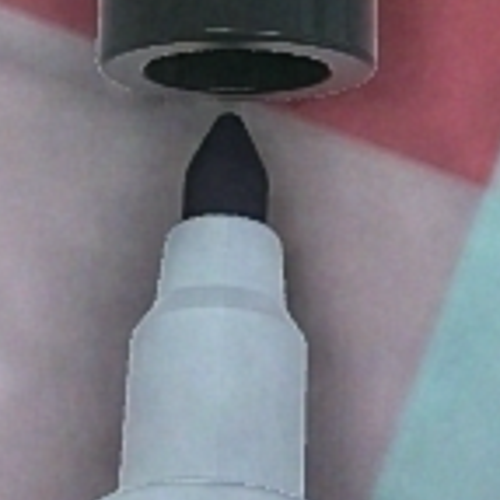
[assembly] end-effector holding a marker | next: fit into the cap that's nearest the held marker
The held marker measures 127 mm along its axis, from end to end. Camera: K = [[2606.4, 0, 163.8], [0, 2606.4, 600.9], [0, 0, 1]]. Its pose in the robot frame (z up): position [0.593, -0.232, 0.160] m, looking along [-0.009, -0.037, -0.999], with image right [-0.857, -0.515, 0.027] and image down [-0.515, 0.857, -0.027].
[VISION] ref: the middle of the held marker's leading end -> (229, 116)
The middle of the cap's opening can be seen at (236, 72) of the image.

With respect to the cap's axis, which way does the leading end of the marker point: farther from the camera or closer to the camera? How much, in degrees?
farther, 16 degrees
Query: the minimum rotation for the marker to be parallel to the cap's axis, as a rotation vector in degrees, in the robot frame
[-14, -8, 2]
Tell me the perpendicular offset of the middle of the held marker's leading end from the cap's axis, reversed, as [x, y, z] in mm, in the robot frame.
[0.0, 0.0, 7.1]
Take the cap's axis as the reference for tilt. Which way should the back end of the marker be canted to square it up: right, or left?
It should be canted right.
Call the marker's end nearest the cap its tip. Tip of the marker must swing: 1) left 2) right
1
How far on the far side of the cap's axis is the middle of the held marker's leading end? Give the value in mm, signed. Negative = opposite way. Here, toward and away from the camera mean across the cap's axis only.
7
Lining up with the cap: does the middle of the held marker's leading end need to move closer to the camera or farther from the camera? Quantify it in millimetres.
closer, 7 mm
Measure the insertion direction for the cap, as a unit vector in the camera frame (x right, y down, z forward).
[0.02, -1.00, 0.03]
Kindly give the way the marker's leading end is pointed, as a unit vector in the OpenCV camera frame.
[0.05, -0.95, 0.30]
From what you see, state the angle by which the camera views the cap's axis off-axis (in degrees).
77 degrees
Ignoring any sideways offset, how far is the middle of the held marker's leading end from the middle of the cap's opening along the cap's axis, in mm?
1 mm
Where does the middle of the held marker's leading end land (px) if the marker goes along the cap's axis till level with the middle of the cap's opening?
(229, 98)
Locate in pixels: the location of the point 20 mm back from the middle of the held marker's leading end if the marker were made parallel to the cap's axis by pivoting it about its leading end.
(224, 442)
